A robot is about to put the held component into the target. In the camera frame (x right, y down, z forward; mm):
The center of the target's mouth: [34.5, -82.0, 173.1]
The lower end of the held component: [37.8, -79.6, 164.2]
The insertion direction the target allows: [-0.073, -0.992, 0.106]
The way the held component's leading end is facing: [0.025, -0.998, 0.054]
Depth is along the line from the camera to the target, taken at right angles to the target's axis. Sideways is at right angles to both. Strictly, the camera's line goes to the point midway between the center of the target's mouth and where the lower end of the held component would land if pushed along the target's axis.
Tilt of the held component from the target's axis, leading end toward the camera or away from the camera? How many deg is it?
Toward, 1.4 degrees
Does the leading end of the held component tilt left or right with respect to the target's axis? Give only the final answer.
Right
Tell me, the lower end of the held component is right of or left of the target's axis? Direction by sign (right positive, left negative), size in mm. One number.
5.2
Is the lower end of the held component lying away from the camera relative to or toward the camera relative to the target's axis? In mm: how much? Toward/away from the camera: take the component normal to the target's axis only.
Toward, 7.5 mm
